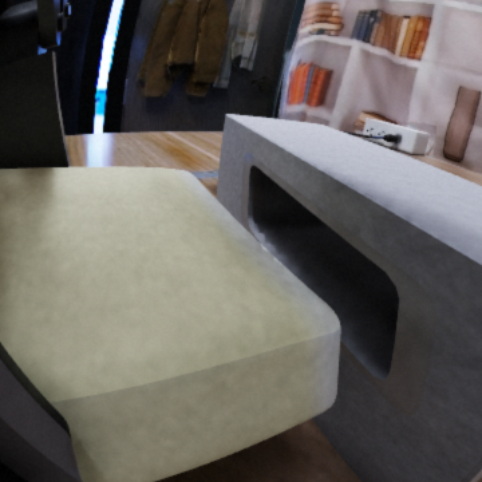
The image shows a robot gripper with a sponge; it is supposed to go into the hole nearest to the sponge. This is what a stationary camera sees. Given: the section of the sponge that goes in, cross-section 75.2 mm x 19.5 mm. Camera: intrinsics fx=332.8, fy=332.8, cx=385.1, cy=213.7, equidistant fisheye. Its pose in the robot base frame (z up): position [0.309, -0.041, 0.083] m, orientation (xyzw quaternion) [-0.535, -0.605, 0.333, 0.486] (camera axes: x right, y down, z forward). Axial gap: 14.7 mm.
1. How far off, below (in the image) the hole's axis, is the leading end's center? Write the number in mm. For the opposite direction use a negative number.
1.1
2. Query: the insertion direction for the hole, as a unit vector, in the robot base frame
[-0.61, 0.79, 0.00]
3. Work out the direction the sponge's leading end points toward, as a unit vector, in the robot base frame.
[-0.70, 0.71, -0.07]
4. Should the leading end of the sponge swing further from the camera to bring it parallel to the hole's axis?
No
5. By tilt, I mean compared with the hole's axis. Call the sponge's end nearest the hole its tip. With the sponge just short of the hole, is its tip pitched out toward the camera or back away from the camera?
Back away from the camera
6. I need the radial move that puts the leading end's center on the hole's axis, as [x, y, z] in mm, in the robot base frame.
[-2.5, -1.9, -0.5]
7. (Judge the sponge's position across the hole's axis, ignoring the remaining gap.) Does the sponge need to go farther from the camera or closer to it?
Farther from the camera, by 3.0 mm.
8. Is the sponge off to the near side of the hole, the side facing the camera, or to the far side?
near
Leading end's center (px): (241, 254)
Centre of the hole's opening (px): (295, 244)
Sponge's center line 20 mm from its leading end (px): (152, 262)
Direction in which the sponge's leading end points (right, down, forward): [0.64, -0.02, 0.77]
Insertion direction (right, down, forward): [0.74, -0.03, 0.67]
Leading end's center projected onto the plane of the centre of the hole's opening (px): (301, 248)
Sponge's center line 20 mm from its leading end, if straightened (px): (150, 262)
